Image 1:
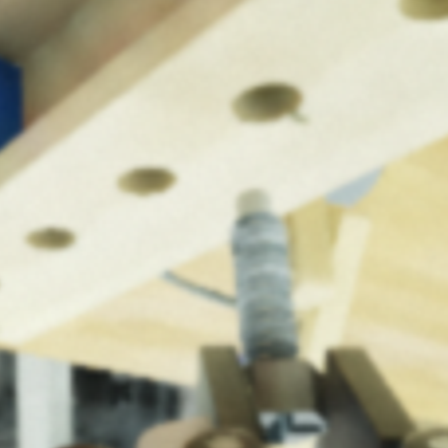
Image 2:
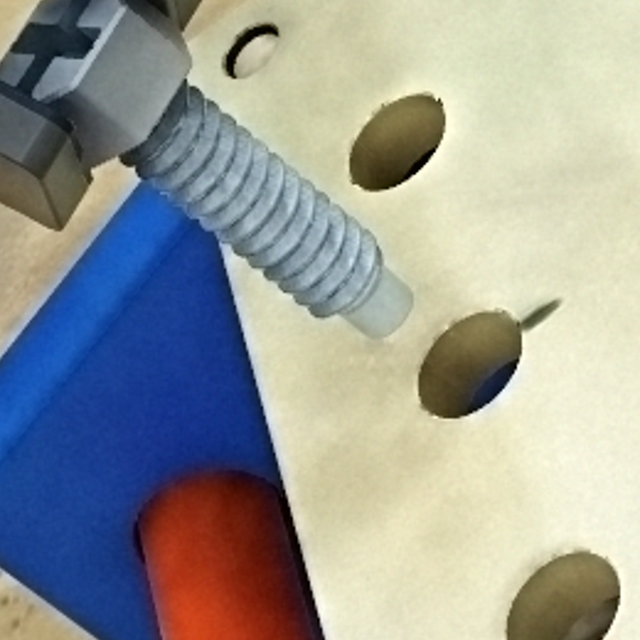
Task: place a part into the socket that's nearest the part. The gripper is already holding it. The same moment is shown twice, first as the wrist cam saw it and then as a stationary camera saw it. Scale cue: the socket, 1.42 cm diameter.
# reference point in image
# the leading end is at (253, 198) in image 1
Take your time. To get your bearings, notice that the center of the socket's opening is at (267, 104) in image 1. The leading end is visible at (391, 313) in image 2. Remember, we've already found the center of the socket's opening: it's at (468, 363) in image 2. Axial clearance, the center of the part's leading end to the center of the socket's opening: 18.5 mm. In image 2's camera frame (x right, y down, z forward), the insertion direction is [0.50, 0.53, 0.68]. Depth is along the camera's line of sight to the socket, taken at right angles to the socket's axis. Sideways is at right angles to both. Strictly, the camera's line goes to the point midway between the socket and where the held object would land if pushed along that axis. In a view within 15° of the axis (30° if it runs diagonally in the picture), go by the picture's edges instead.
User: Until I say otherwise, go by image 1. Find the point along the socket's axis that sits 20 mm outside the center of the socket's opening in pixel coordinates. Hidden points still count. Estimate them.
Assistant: (275, 191)
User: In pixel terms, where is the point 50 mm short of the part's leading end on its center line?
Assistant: (278, 423)
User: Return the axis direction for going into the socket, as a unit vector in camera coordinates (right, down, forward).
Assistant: [-0.04, -0.96, 0.28]
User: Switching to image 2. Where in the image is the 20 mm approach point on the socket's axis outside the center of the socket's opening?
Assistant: (369, 270)
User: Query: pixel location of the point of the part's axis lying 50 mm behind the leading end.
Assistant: (64, 48)
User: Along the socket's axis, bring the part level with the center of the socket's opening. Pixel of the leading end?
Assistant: (483, 399)
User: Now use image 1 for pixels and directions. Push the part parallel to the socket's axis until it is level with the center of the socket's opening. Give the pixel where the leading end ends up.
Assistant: (245, 118)
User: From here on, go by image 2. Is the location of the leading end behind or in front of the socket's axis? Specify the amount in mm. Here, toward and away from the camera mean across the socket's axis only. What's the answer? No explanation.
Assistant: In front, 6.2 mm
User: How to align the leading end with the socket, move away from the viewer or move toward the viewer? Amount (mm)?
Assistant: Away, 6.2 mm
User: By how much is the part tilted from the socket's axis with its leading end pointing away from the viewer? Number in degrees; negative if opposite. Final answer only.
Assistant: -8
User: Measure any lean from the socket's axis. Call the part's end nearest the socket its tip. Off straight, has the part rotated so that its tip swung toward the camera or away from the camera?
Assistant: Toward the camera
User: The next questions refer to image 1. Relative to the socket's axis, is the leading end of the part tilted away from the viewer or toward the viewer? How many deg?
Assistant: Away, 9°
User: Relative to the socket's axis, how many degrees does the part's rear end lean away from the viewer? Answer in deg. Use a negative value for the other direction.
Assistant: -9
